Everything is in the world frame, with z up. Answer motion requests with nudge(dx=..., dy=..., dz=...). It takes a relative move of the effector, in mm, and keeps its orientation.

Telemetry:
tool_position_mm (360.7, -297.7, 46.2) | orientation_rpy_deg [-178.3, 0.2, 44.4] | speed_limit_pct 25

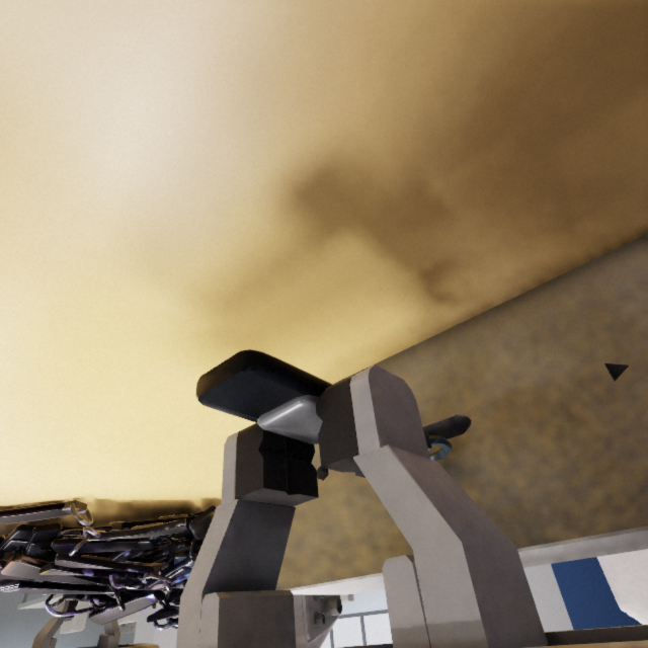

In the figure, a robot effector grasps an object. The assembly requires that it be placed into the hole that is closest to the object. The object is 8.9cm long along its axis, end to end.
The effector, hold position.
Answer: nudge(dx=0.0, dy=0.0, dz=0.0)
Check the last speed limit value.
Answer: 25%
